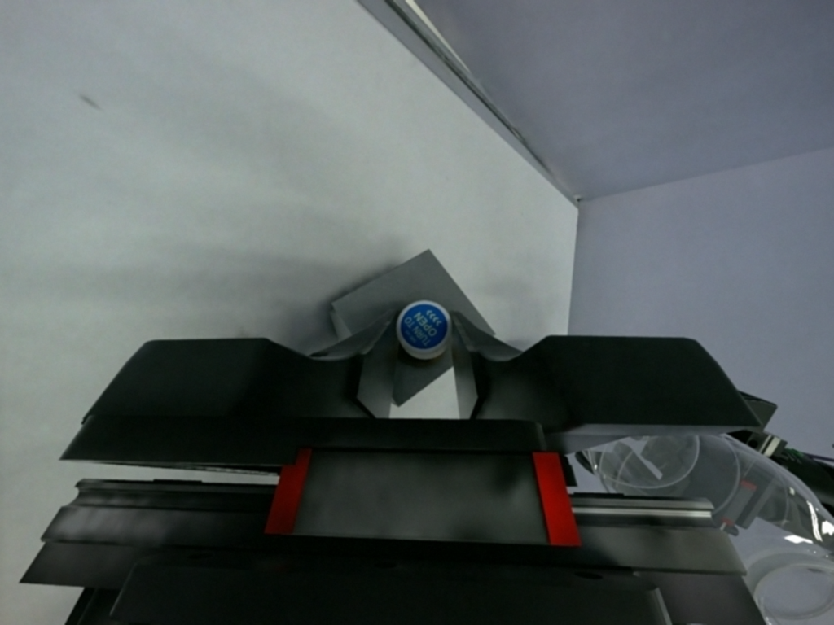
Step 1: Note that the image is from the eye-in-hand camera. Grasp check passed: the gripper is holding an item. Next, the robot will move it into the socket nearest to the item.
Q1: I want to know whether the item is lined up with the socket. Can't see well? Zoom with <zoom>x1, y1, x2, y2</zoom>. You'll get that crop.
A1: <zoom>350, 280, 470, 400</zoom>
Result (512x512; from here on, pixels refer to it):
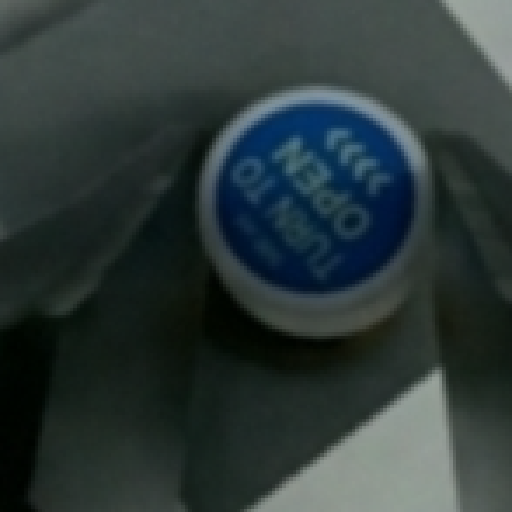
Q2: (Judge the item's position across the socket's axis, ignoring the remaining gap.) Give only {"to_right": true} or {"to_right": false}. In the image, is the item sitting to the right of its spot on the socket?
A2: {"to_right": true}
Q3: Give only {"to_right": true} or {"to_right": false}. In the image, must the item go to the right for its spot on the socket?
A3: {"to_right": false}
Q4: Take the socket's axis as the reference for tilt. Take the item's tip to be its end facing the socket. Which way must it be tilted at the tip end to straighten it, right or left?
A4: left
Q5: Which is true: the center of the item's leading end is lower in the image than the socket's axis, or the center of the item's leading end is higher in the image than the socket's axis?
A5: lower
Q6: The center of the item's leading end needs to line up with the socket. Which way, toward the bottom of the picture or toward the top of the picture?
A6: up
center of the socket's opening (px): (293, 241)
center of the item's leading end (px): (320, 227)
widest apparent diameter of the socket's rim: 217 px
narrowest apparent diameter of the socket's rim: 208 px
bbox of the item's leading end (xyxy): [211, 124, 431, 337]
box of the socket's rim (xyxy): [185, 139, 399, 350]
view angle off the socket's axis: 15 deg
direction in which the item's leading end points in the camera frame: [0.07, 0.33, 0.94]
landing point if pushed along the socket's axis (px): (302, 256)
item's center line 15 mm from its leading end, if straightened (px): (338, 198)
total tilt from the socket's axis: 11 deg
